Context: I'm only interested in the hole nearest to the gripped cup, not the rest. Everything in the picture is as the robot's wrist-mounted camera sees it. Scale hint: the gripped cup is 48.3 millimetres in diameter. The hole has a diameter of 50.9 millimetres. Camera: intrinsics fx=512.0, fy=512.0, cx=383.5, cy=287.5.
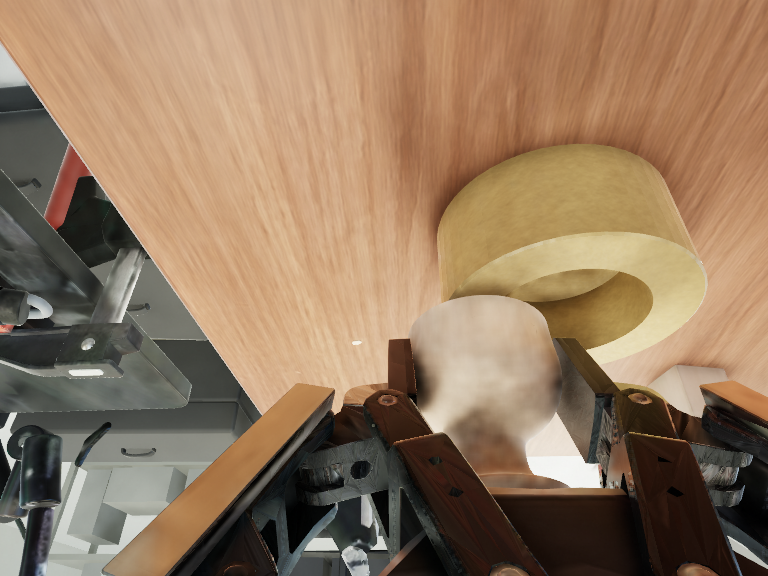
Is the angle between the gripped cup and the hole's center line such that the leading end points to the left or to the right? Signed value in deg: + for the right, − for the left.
-1

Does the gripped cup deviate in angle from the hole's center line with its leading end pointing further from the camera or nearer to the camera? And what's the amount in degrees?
Further, 3°
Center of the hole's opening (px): (567, 316)
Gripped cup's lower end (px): (476, 336)
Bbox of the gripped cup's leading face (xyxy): [408, 293, 547, 370]
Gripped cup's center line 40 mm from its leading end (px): (490, 453)
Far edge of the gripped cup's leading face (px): (486, 369)
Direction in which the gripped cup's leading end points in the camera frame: [0.01, -0.78, 0.63]
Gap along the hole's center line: 2.5 mm
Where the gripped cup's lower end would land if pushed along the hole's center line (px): (475, 330)
